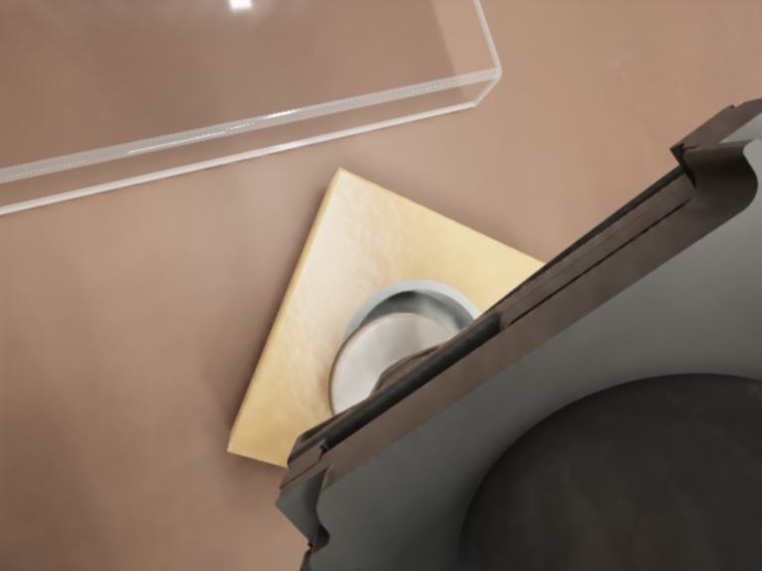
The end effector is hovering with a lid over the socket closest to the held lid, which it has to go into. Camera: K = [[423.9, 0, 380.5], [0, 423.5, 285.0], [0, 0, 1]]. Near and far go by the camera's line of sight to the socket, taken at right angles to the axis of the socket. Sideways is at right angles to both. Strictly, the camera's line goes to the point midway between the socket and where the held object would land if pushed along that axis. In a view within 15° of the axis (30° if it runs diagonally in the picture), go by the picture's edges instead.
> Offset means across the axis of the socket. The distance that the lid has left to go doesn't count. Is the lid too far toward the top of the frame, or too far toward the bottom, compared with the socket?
Too far toward the bottom
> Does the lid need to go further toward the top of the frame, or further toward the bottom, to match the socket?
Further toward the top
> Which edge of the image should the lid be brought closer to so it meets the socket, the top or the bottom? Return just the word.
top
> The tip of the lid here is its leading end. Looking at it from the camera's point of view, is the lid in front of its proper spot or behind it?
front
